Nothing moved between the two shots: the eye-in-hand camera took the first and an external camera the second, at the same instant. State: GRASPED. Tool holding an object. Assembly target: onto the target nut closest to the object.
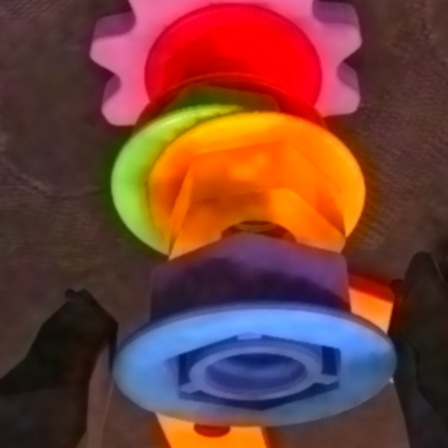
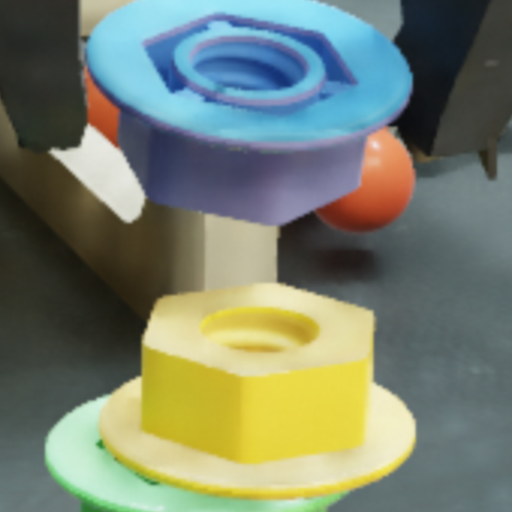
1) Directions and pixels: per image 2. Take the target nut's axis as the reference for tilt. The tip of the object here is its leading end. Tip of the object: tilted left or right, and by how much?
Left by 4.4°
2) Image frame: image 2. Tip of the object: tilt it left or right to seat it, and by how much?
Right by 4.4°
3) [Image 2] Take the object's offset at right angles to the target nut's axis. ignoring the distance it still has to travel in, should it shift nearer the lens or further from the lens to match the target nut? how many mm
nearer the lens, 9.2 mm
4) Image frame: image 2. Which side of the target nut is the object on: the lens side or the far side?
the far side
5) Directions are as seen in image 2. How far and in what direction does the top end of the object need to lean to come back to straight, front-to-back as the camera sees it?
10.5° away from the camera
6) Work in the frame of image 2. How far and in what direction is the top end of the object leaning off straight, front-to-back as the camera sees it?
10.5° toward the camera
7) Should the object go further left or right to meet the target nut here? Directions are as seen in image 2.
right
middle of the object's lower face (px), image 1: [251, 288]
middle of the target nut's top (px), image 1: [255, 252]
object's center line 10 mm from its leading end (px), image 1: [254, 359]
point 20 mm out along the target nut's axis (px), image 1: [256, 362]
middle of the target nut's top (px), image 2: [259, 326]
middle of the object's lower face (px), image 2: [237, 162]
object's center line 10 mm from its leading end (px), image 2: [246, 80]
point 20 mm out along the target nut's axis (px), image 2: [265, 149]
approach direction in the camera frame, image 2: [-0.02, 0.93, 0.38]
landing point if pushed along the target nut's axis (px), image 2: [233, 294]
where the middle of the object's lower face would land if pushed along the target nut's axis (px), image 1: [251, 205]
